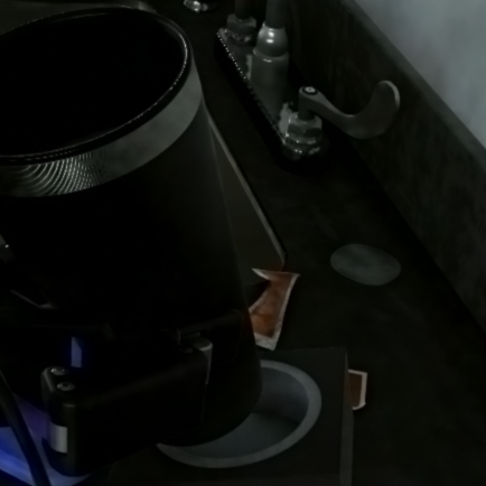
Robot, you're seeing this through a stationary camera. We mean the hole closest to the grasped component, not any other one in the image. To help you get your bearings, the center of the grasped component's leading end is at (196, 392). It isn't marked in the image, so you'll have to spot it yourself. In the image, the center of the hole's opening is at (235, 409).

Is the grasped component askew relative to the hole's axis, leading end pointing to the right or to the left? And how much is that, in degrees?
right, 5 deg
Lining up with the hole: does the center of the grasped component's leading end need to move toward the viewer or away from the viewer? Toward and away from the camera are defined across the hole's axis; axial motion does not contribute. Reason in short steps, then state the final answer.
Leading end at (196, 392), hole at (235, 409)
Gap along the axis ≈ 11.8 mm
Pushed straight in, it lands at (201, 410)
Its miss has a component of 6.6 px away from the viewer
Scale that way ≈ 1.17 px/mm
Offset = 6.6 / 1.17 = 5.6 mm
Final answer: toward
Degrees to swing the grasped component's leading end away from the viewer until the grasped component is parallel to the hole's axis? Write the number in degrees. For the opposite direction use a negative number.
-14
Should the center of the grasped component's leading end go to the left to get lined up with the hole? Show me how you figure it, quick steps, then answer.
Leading end at (196, 392), hole at (235, 409)
Gap along the axis ≈ 11.8 mm
Pushed straight in, it lands at (201, 410)
Its miss has a component of 33.7 px to the left
Scale that way ≈ 1.98 px/mm
Offset = 33.7 / 1.98 = 17.0 mm
Final answer: no
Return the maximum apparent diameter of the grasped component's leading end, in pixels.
137 px
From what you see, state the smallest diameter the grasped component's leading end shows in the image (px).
102 px
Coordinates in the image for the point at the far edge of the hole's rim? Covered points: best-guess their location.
(224, 369)
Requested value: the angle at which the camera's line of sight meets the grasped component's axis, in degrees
42 deg
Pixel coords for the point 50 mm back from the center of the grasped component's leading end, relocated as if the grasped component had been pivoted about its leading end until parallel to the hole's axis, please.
(171, 304)
